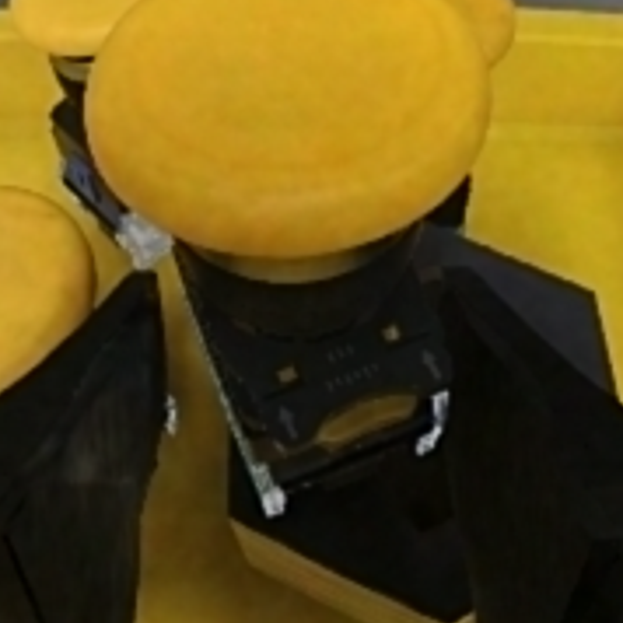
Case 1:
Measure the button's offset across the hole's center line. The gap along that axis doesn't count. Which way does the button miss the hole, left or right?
left
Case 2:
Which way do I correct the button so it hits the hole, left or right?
right
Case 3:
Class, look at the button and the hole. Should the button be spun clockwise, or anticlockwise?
anticlockwise
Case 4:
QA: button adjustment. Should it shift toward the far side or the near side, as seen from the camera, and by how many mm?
Far side, 4 mm
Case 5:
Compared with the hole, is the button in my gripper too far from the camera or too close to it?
It's too close to the camera.
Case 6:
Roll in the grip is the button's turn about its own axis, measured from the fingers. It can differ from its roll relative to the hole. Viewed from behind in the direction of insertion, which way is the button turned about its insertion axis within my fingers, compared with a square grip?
Anticlockwise
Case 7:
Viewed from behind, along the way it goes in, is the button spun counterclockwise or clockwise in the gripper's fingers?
counterclockwise
